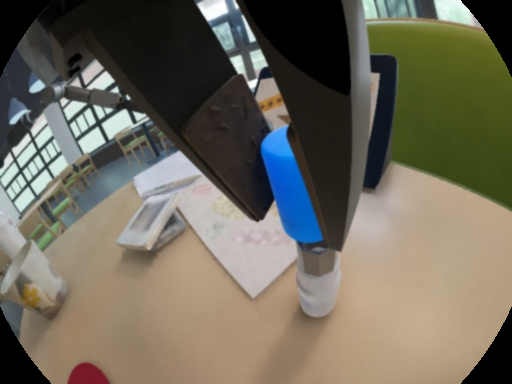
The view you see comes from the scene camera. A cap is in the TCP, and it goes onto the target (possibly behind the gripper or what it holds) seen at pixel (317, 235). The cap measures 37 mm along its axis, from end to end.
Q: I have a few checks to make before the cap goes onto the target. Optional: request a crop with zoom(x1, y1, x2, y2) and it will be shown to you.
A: zoom(250, 150, 360, 260)
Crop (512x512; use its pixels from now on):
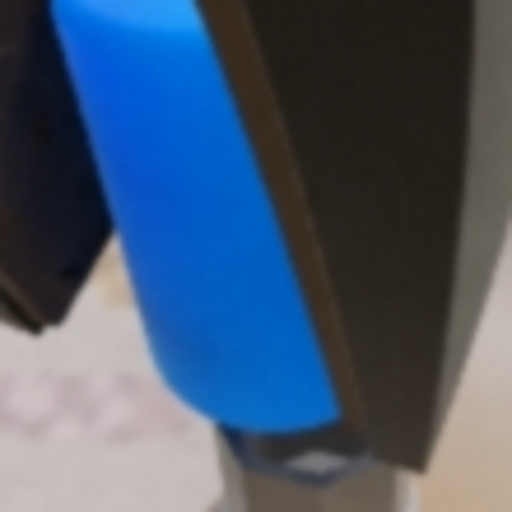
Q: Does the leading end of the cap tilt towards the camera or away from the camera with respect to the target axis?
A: Away
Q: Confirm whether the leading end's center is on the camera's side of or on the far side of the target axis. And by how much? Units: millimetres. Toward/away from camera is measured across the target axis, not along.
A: Far side, 5.4 mm
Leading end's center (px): [280, 319]
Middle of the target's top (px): [315, 399]
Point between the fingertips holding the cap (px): [256, 242]
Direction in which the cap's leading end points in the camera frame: [0.26, 0.73, 0.63]
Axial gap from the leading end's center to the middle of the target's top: 5.0 mm
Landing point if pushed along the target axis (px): [283, 356]
